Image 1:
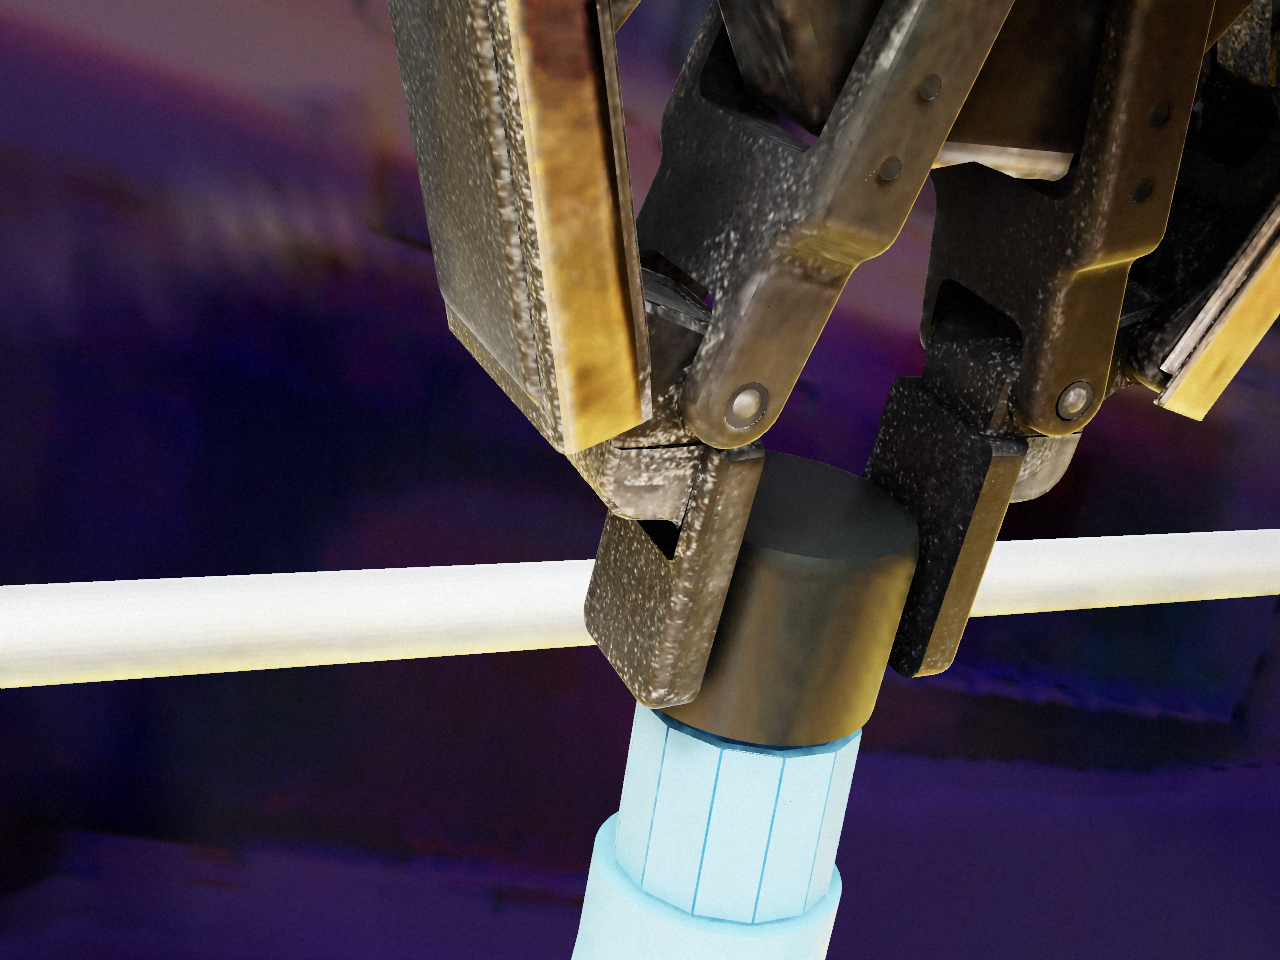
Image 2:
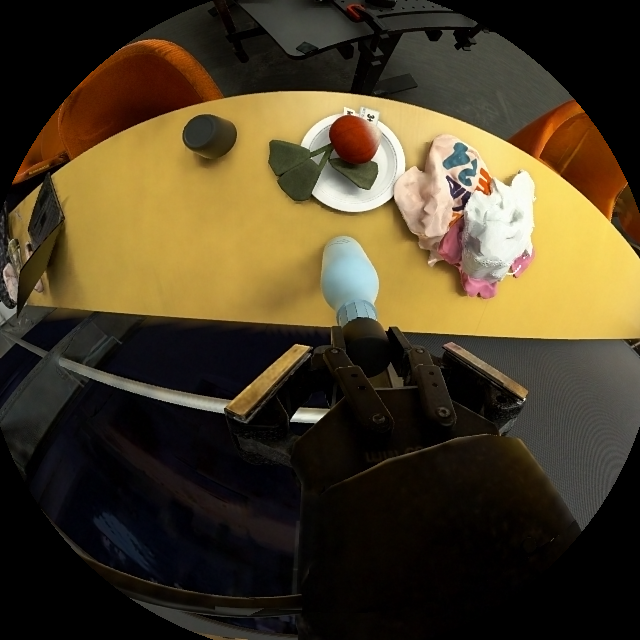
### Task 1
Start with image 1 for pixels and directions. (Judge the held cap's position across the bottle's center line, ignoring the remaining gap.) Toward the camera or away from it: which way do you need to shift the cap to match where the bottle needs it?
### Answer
Toward

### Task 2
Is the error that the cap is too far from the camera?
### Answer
Yes

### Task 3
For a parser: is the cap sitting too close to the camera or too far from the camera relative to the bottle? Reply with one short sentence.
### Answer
It is too far from the camera.

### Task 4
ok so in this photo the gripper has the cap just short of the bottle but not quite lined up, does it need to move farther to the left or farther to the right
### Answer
farther to the right

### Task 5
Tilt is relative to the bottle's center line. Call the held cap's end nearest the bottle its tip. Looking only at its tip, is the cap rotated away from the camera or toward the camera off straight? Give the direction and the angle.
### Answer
Away from the camera, 3.9°

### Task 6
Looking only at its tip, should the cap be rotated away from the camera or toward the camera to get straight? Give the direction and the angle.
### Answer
Toward the camera, 3.9°

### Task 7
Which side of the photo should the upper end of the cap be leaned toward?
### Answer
The left.

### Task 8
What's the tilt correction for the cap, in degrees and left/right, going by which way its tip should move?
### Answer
2.5° right

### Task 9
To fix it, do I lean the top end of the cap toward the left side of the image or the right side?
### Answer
Left side
